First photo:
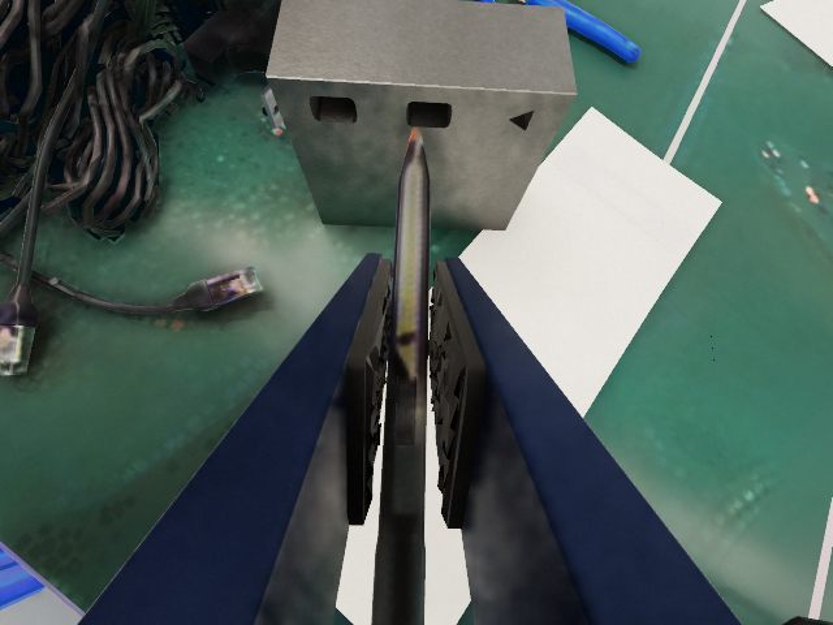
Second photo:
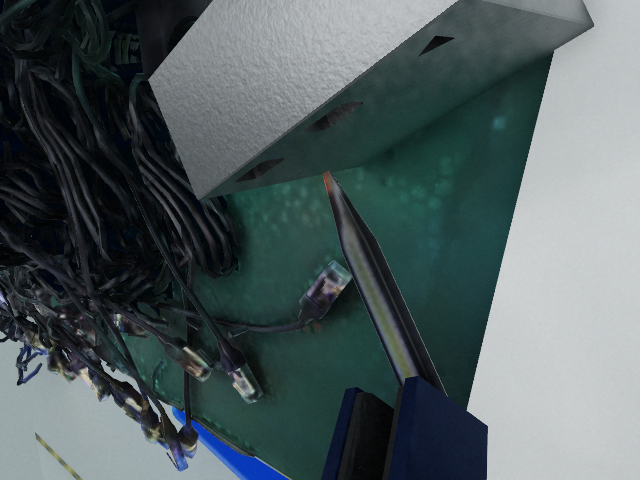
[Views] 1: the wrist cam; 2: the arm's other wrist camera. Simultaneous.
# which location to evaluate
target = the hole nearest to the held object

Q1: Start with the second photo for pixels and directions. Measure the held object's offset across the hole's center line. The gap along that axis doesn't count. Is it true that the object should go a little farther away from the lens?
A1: Yes
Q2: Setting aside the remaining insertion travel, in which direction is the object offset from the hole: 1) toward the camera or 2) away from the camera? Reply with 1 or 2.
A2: 1
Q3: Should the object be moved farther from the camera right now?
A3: Yes
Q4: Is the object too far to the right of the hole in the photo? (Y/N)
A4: N
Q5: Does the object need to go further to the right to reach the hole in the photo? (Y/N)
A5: Y
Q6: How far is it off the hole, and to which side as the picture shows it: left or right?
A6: 7.1 mm to the left
